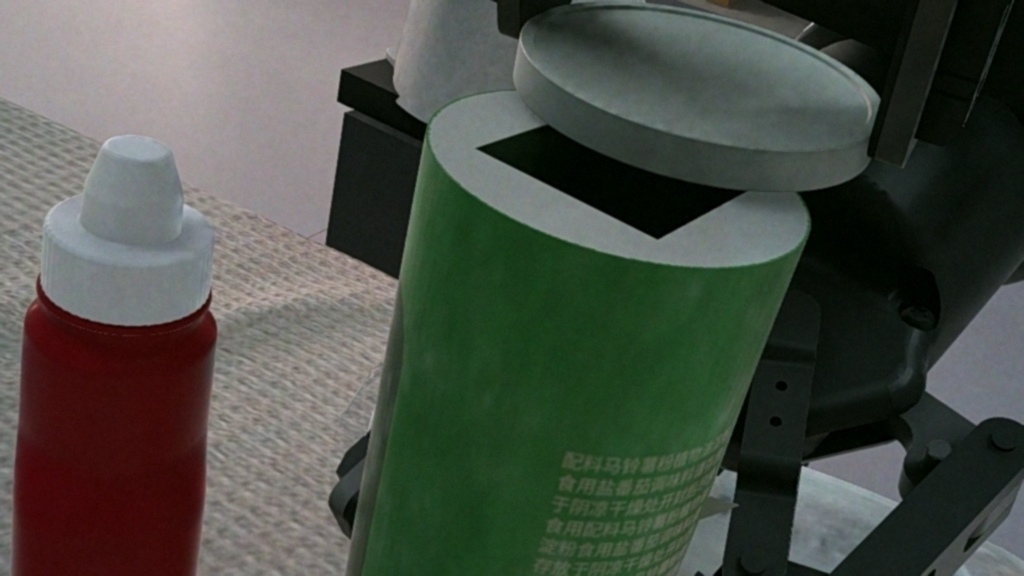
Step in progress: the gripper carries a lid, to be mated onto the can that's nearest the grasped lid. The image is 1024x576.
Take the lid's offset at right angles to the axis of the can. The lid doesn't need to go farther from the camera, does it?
No, it doesn't.
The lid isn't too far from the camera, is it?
Yes, it is.
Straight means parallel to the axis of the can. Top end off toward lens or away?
toward
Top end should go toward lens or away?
away
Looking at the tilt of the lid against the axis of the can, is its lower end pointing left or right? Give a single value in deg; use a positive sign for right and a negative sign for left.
+2
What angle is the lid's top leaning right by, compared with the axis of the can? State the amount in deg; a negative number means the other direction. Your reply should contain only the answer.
-2
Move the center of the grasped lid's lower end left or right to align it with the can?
left
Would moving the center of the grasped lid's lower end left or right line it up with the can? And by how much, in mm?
left, 9 mm
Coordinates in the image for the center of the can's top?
(620, 165)
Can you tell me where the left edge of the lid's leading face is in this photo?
(517, 63)
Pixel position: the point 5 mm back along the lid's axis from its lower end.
(698, 81)
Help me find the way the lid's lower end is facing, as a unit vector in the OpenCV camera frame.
[-0.16, 0.84, 0.52]
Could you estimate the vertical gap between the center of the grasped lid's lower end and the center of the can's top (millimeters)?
3 mm
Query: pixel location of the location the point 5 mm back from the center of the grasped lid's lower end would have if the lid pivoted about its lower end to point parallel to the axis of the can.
(698, 81)
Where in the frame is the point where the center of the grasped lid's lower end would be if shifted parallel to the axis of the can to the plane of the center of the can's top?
(687, 119)
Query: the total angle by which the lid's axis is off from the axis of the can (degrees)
4°
